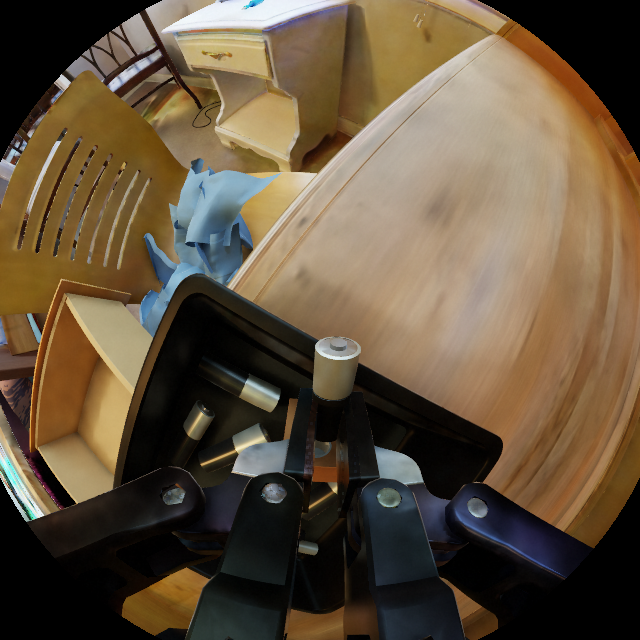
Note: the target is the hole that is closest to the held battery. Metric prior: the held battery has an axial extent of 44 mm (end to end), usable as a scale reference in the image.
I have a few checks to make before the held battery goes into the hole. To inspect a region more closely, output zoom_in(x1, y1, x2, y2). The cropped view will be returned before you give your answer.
zoom_in(270, 370, 420, 520)
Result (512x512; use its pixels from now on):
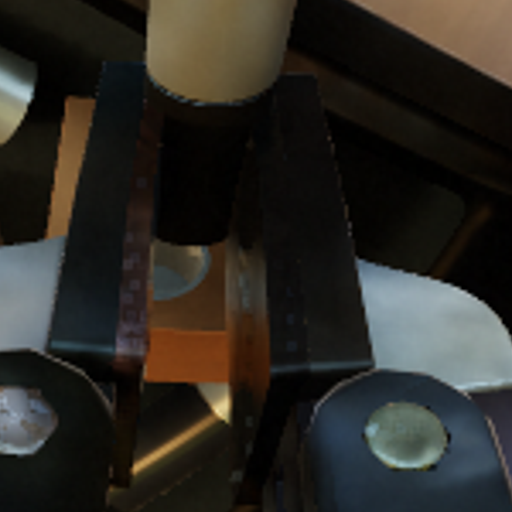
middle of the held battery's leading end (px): (190, 214)
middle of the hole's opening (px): (147, 257)
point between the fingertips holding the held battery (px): (198, 141)
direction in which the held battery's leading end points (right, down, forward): [-0.06, 0.84, 0.55]
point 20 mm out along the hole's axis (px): (156, 172)
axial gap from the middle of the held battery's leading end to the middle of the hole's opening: 15.4 mm
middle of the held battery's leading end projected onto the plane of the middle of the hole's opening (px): (179, 275)
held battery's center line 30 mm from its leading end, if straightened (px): (222, 32)
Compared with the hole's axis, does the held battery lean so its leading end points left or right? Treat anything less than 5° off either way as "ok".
ok
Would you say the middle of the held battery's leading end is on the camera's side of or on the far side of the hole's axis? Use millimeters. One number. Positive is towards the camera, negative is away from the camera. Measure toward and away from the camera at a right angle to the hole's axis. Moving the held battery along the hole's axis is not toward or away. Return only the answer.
1.9
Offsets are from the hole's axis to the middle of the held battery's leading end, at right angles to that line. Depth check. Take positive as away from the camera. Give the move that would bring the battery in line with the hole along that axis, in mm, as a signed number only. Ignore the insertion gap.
+1.9
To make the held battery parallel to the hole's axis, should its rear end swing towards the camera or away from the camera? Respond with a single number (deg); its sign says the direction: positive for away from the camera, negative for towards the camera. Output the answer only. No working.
1
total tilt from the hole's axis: 1°
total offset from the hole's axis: 4.7 mm
